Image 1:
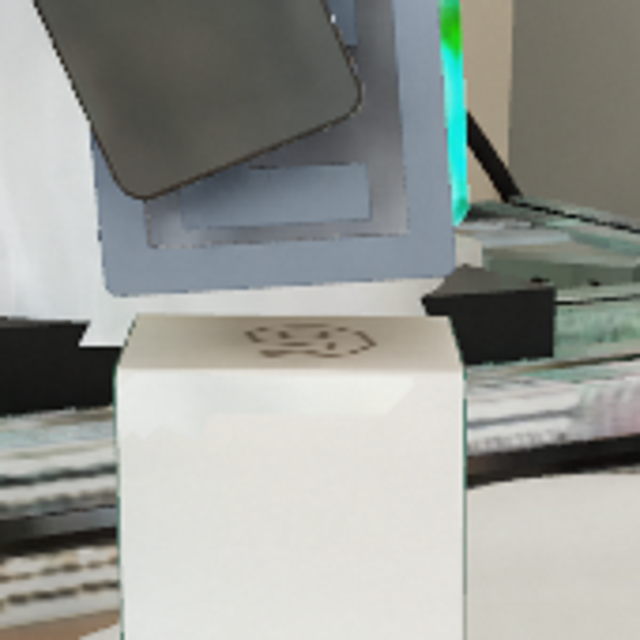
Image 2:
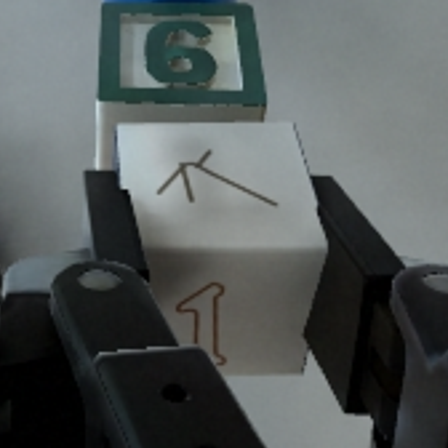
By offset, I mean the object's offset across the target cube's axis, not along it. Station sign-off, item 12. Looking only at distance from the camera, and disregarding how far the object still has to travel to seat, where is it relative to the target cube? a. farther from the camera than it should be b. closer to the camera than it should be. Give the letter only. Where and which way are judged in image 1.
a
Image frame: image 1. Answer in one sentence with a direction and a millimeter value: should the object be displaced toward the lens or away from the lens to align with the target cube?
It should be displaced 3.2 mm toward the lens.
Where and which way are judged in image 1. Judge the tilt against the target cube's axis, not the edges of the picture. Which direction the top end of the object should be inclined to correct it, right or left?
It should be inclined to the right.
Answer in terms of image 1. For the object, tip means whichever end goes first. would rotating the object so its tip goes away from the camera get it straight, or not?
yes
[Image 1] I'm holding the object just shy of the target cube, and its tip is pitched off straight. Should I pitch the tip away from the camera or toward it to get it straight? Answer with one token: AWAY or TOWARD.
AWAY
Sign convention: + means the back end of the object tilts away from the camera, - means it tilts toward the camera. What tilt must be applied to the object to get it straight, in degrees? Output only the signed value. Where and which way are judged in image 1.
-4
